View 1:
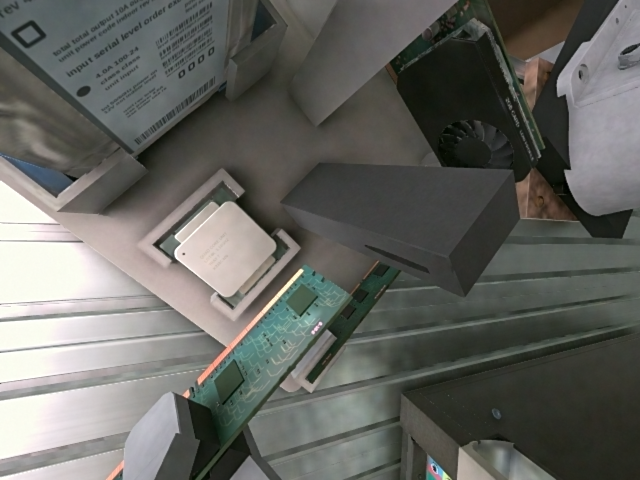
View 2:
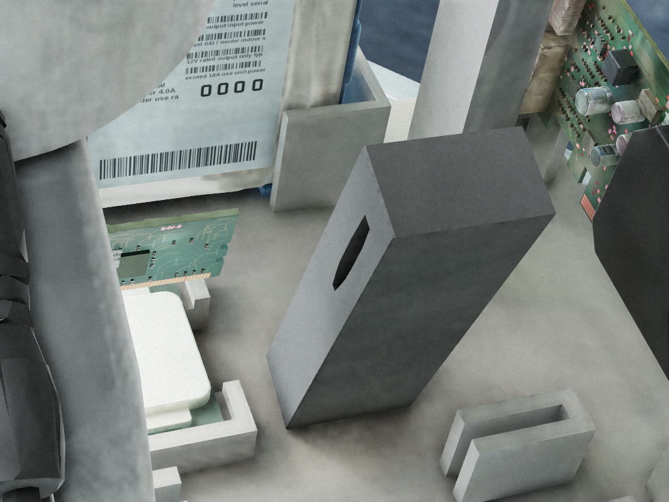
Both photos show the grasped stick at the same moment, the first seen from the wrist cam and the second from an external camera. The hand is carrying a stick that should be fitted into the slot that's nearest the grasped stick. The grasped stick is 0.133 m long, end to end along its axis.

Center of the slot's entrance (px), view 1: (392, 257)
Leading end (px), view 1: (326, 278)
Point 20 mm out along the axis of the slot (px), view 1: (361, 296)
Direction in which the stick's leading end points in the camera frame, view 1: [0.67, -0.71, 0.22]
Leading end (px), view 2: (228, 243)
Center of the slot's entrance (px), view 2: (349, 256)
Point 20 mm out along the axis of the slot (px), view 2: (265, 269)
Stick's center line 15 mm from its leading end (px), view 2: (164, 252)
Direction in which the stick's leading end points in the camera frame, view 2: [0.94, -0.14, 0.31]
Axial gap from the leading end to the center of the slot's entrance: 24.2 mm
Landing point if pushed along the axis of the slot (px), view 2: (327, 229)
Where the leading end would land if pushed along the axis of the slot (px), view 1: (365, 232)
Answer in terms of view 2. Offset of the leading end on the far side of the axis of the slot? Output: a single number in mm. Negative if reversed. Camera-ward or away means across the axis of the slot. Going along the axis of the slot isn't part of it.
12.5
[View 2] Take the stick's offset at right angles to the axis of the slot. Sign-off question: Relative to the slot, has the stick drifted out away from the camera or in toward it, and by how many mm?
Out away from the camera, 12.5 mm
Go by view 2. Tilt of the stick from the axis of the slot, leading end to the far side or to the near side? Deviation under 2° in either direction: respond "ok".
ok
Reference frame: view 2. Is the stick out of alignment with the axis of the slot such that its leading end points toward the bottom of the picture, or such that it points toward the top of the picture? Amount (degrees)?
0.1° down
